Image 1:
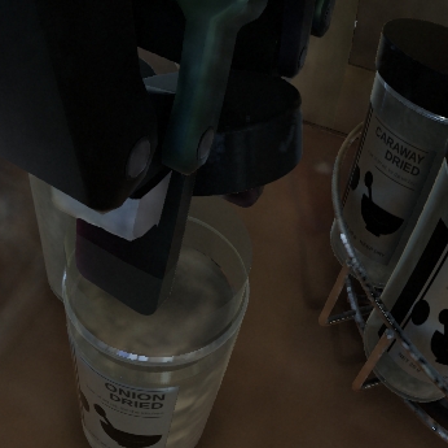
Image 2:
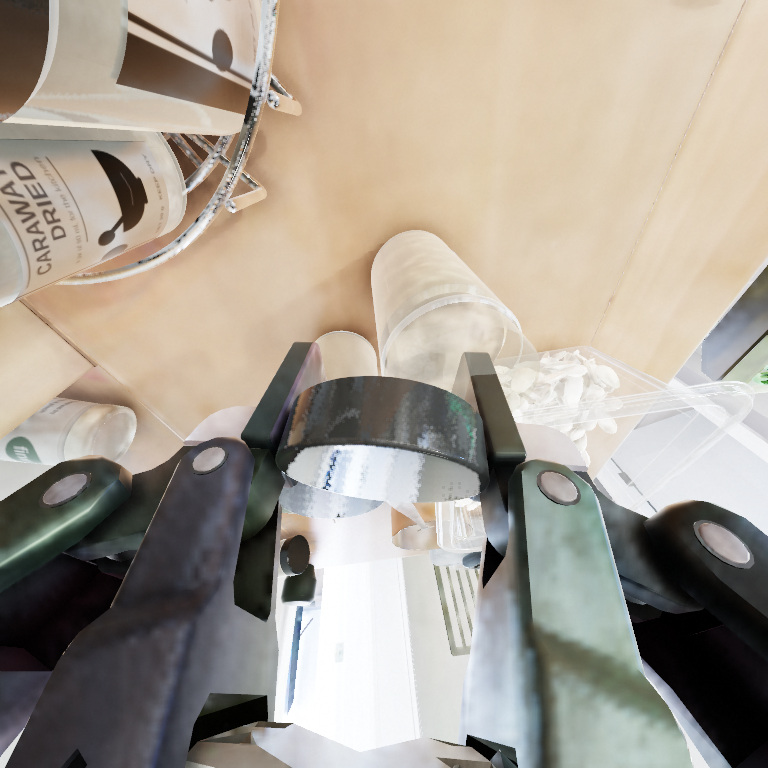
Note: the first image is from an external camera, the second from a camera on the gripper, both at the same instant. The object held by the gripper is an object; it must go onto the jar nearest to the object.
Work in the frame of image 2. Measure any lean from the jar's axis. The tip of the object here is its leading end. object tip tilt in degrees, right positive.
13
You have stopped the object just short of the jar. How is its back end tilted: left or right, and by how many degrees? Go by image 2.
Left, 13°
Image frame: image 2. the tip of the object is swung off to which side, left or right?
right
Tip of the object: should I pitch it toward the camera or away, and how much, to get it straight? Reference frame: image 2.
Away, 11°
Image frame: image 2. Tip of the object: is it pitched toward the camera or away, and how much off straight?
Toward, 11°
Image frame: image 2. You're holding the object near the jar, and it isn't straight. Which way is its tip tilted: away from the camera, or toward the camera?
toward
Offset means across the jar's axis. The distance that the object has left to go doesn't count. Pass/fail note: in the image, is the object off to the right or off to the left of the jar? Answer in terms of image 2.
Off to the left
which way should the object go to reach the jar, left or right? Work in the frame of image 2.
right
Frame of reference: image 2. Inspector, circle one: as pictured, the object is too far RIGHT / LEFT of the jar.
Left
